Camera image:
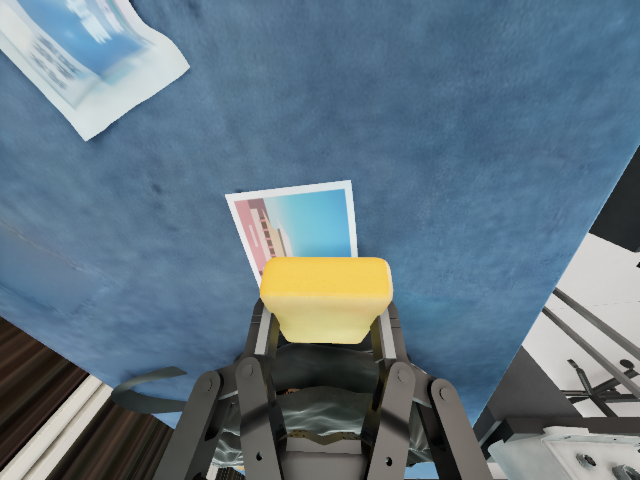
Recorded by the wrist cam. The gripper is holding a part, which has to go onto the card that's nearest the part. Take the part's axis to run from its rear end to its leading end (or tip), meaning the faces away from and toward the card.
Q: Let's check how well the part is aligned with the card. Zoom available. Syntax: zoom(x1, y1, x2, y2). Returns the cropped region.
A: zoom(160, 150, 460, 450)
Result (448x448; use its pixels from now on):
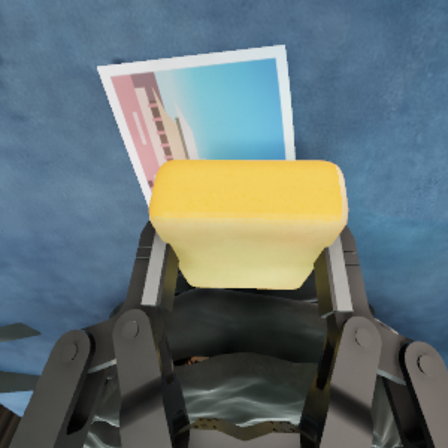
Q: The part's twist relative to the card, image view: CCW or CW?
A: CW
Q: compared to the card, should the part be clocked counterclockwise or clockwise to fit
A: counterclockwise
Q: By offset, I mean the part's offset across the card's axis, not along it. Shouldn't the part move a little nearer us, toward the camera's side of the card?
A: Yes
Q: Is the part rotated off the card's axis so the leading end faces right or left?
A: left
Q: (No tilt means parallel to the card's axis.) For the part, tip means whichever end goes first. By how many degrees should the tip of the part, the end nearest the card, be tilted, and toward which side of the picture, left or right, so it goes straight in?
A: 2.2° to the right
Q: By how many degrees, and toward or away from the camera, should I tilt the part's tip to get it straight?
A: 20.7 degrees, away from the camera.
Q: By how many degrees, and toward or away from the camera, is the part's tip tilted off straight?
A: 20.7 degrees, toward the camera.
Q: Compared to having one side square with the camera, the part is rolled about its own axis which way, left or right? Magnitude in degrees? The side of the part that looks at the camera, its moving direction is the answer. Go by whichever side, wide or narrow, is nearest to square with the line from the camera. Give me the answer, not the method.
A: 0.8° right
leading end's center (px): (246, 211)
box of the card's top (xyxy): [98, 48, 296, 249]
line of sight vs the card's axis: 39.0°
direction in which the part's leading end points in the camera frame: [0.02, -0.79, 0.61]
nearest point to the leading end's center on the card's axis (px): (209, 204)
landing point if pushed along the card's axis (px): (246, 178)
